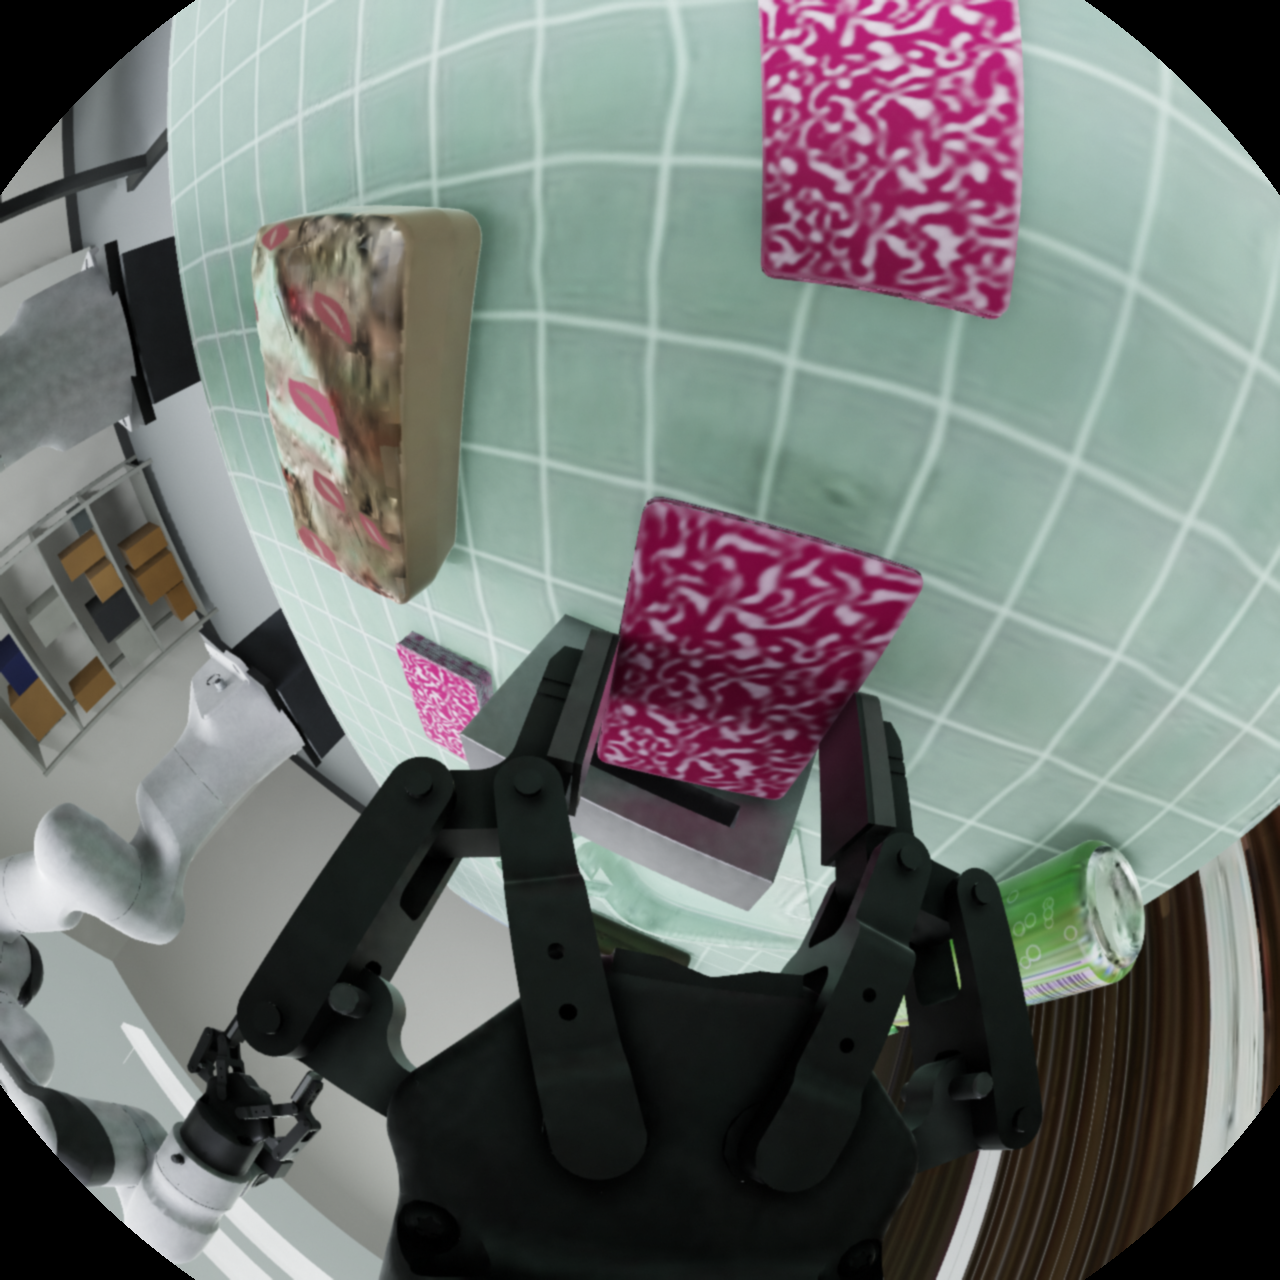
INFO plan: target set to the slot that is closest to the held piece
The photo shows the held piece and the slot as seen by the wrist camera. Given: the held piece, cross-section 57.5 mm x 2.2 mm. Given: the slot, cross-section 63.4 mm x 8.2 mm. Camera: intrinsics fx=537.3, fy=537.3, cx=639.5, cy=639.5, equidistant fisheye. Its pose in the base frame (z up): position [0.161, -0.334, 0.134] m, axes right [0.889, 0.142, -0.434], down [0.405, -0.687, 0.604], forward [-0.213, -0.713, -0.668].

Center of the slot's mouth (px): [642, 776]
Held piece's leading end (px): [687, 781]
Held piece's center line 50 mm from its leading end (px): [737, 670]
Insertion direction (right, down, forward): [-0.09, 0.71, 0.70]
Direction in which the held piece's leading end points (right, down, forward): [-0.16, 0.70, 0.69]
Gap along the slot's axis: 3.2 mm
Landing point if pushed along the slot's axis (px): [686, 786]
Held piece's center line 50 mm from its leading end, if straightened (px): [721, 669]
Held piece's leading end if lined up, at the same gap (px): [643, 770]

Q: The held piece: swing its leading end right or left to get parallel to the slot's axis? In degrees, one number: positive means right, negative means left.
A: 4.1

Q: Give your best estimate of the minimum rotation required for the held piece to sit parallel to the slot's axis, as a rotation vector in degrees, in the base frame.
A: [2, 0, 4]

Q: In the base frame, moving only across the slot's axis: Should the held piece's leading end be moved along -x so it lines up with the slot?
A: Yes

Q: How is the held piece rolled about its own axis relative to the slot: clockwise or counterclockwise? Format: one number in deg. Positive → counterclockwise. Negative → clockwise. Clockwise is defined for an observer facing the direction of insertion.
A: 15.5

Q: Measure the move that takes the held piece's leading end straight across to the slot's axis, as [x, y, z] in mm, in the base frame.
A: [-13.3, -0.8, 3.1]
